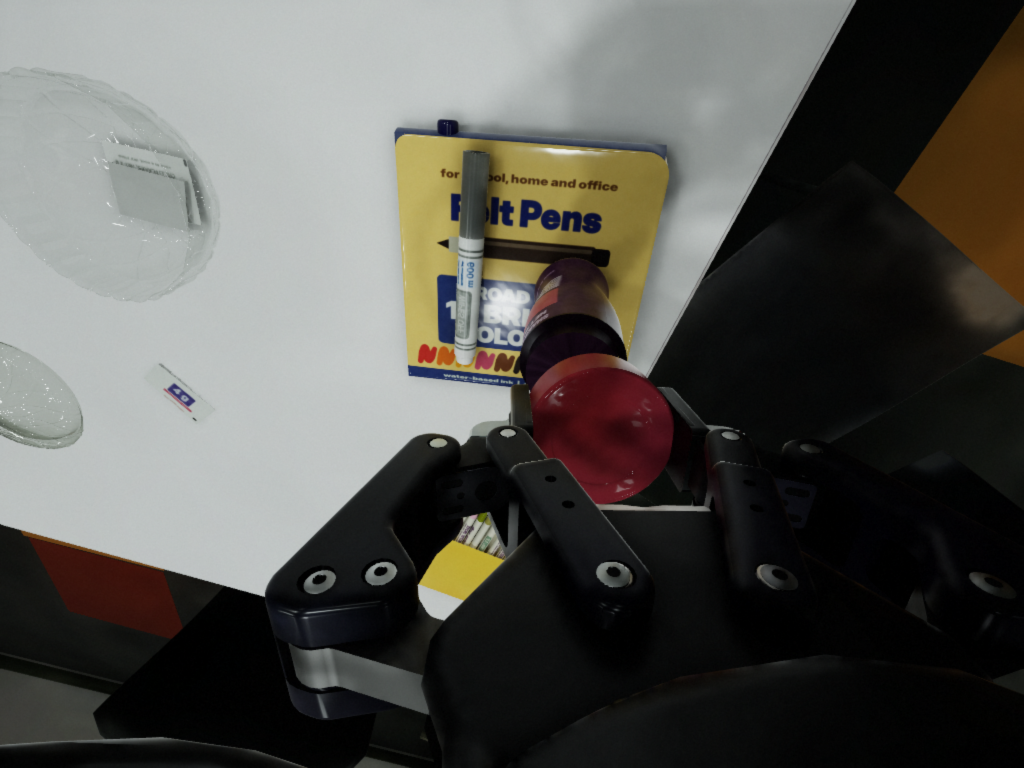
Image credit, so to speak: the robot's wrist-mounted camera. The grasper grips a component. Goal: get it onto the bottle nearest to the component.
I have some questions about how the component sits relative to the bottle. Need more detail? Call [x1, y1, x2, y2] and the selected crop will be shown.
[470, 270, 710, 510]
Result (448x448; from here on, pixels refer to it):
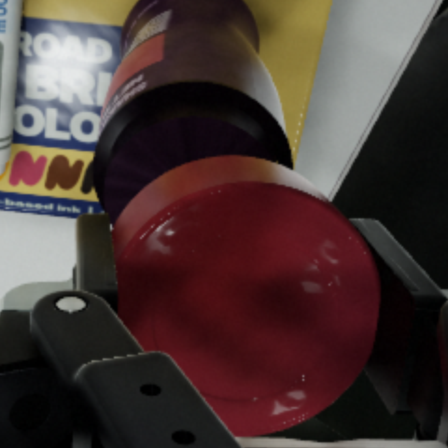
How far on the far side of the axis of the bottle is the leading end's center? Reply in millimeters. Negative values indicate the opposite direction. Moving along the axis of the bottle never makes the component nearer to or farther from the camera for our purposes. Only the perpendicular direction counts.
-1.7
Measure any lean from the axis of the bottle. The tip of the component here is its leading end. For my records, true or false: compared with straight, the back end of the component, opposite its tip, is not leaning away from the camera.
True
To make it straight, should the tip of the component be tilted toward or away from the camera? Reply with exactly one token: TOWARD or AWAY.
TOWARD
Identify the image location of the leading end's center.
(225, 276)
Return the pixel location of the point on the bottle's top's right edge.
(283, 193)
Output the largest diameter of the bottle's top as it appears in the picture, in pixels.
178 px
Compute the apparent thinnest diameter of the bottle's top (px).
152 px
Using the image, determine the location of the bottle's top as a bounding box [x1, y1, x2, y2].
[103, 117, 281, 270]
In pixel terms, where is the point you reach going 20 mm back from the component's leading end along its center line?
(243, 317)
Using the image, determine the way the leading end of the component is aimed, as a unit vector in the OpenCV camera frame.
[0.01, -0.29, 0.96]
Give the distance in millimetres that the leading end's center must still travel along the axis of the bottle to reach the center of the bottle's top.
34.9 mm
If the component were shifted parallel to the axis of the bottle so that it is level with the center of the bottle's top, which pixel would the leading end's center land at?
(218, 189)
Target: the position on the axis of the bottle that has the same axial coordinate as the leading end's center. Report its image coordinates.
(193, 284)
